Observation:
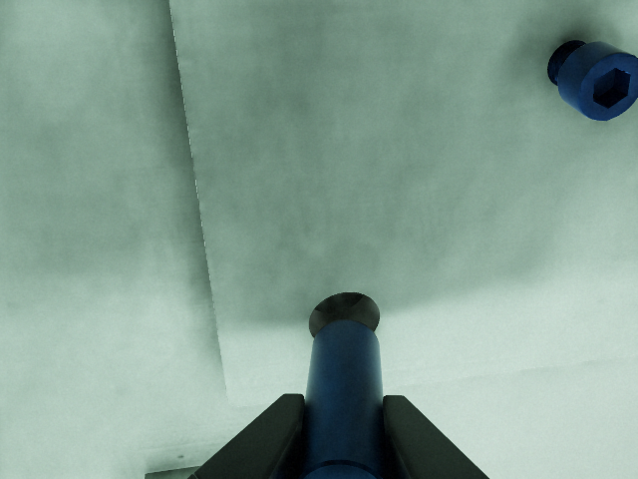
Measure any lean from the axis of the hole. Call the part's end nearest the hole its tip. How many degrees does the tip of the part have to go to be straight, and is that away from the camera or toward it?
16°, toward the camera
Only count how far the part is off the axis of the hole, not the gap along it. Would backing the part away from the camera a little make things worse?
Yes
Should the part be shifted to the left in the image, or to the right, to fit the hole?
It should be shifted to the right.
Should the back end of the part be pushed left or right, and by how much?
Right, 8°
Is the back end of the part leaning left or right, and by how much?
Left, 8°
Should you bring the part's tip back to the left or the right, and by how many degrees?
The left, 8°
